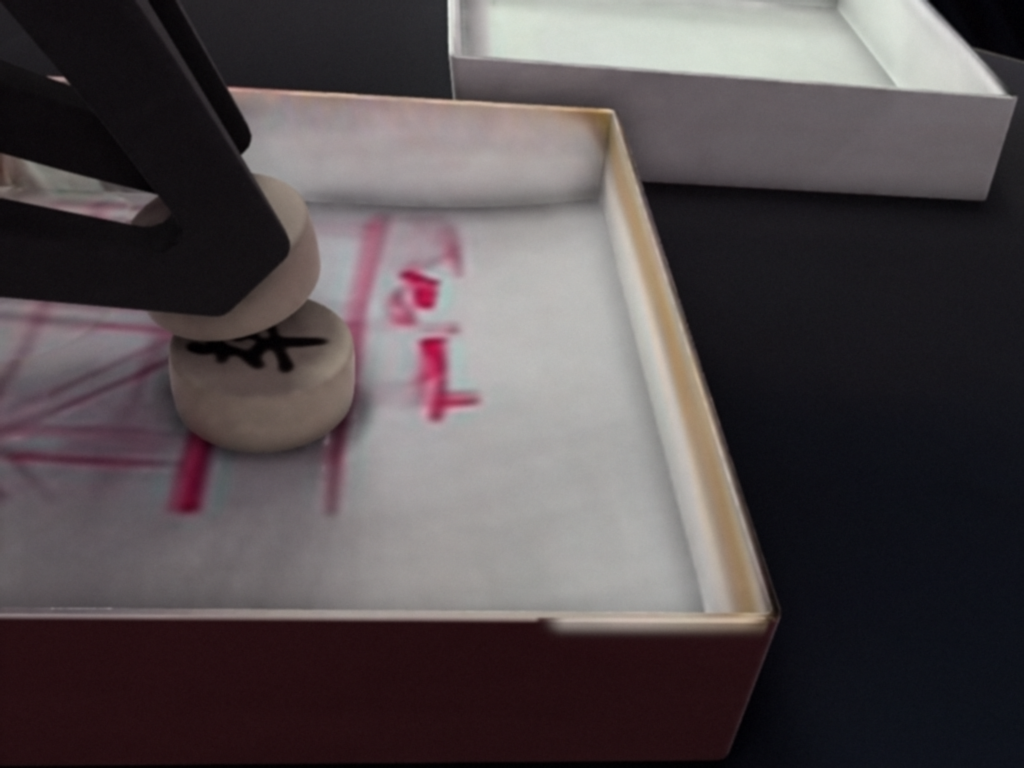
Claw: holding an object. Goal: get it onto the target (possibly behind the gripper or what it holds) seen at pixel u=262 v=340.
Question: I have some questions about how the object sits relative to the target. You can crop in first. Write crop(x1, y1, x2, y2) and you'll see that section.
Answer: crop(40, 120, 410, 490)
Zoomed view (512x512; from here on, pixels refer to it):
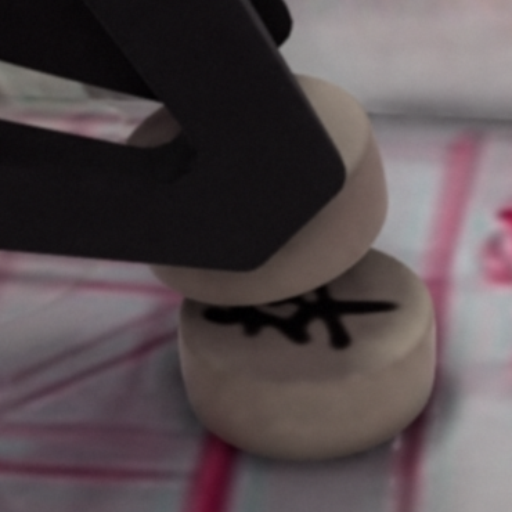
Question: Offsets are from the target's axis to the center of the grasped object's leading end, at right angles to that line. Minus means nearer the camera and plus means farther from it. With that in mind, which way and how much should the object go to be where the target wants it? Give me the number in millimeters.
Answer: -8.4 mm
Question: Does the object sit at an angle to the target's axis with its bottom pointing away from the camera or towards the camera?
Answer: Away
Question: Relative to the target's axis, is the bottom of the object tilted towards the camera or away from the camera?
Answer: Away
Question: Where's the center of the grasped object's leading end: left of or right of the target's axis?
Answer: Left
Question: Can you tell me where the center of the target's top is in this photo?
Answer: (307,305)
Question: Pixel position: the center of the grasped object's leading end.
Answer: (267,223)
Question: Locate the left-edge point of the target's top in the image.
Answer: (176,312)
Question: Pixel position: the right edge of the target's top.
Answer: (434,297)
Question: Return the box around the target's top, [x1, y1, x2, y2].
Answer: [179, 234, 434, 385]
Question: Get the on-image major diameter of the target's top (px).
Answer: 256
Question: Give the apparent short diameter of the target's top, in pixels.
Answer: 150
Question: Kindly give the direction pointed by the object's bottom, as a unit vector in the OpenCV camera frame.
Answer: [0.07, 0.69, 0.72]
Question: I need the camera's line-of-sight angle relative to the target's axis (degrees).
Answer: 53
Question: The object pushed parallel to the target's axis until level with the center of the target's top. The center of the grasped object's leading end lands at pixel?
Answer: (270,261)
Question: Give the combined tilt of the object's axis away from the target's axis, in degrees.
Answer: 12
